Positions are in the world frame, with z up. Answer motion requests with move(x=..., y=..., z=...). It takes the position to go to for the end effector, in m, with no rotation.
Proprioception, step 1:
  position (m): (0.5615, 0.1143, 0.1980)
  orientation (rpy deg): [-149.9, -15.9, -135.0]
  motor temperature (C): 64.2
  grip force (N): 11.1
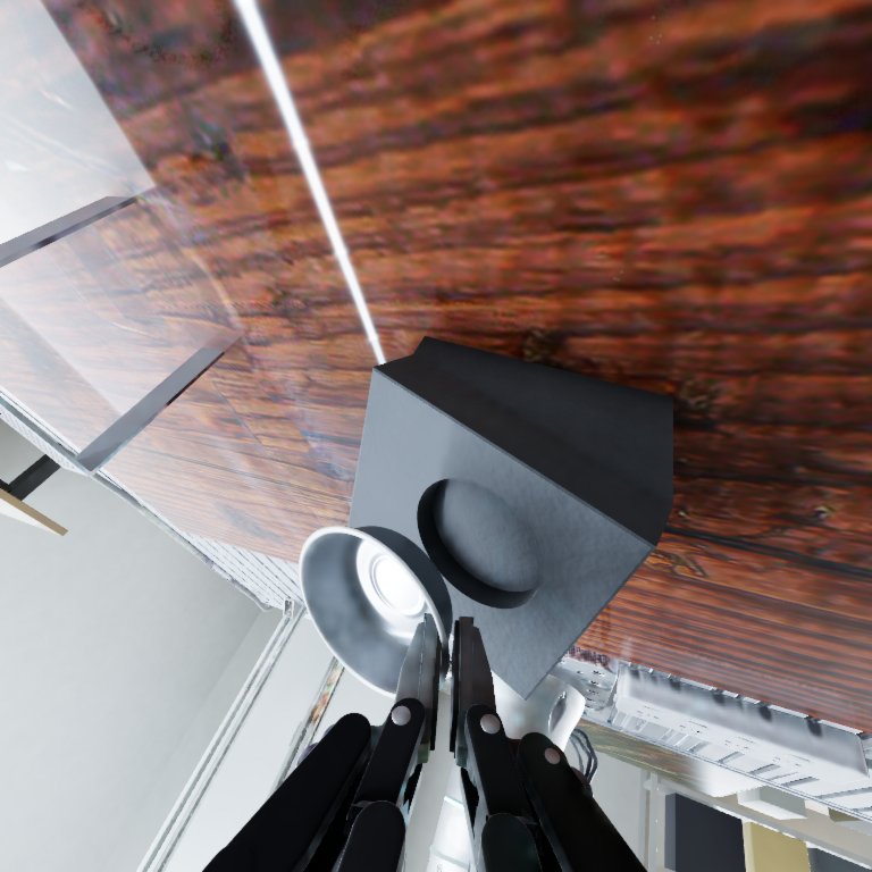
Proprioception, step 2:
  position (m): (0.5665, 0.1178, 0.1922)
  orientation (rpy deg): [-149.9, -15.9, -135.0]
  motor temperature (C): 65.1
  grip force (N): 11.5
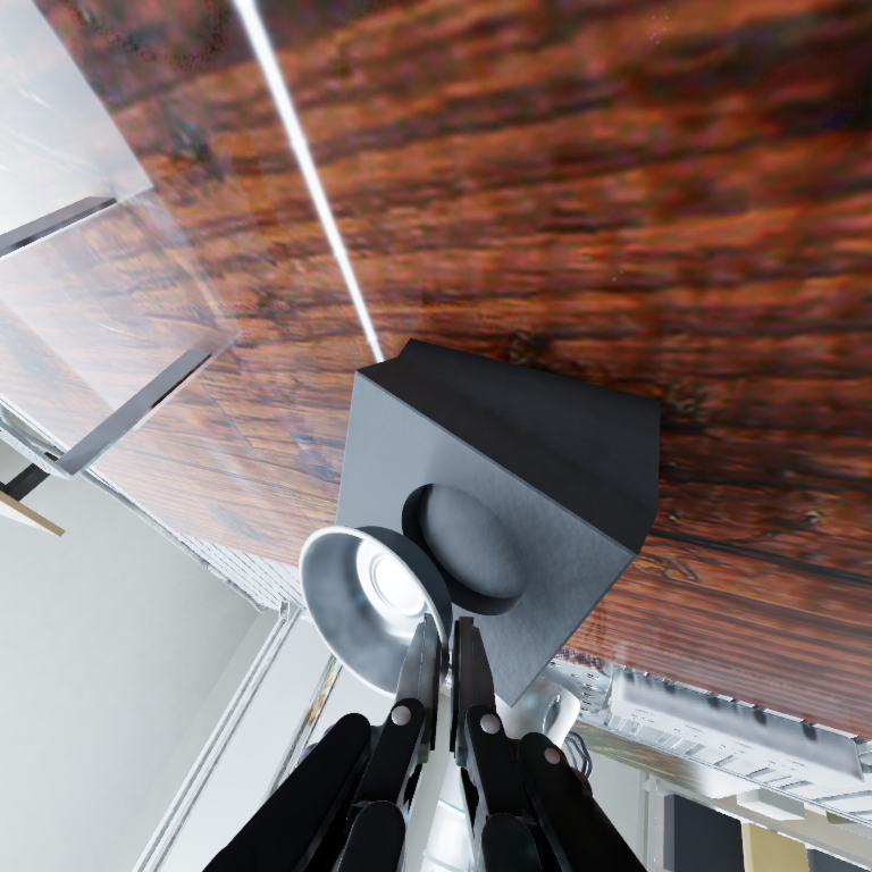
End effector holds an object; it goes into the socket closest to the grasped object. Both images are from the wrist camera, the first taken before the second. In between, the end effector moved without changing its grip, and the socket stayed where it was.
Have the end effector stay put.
move(x=0.5665, y=0.1178, z=0.1922)
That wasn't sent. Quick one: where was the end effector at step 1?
(0.5615, 0.1143, 0.1980)
